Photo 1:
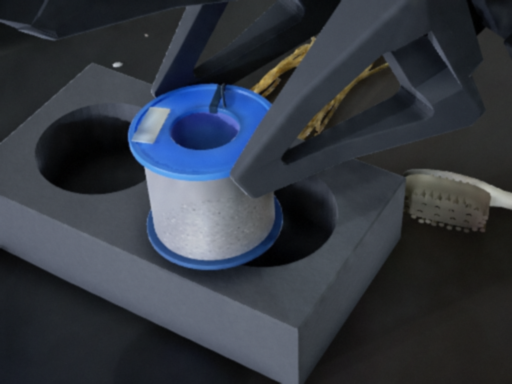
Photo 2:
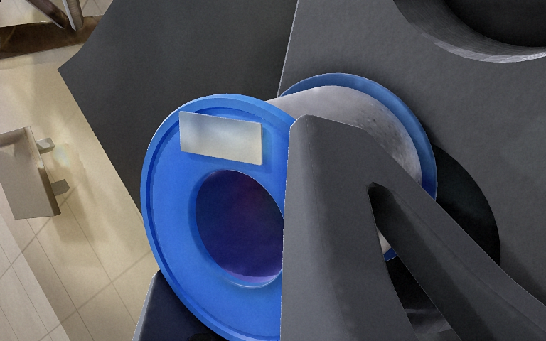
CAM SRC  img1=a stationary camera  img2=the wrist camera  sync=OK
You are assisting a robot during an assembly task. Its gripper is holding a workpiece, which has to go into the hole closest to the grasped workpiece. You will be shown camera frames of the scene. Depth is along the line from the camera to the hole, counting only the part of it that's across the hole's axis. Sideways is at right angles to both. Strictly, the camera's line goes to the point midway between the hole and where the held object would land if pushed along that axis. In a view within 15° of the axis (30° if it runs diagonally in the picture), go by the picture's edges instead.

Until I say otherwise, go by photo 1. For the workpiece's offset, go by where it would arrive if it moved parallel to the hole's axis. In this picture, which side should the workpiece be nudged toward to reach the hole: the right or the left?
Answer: It should be nudged toward the right.
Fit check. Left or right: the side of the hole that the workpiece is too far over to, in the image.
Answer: Left
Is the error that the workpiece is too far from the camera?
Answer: No
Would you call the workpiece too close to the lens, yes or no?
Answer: Yes
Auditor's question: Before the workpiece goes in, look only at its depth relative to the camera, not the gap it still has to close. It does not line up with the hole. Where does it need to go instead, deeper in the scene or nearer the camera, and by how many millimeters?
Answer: Deeper in the scene, 6.6 mm
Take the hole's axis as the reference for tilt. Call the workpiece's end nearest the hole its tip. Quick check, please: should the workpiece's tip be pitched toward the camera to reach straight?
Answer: No
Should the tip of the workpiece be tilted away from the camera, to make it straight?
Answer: Yes
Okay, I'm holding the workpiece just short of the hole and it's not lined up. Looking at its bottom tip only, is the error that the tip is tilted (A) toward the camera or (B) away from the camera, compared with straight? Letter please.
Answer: A
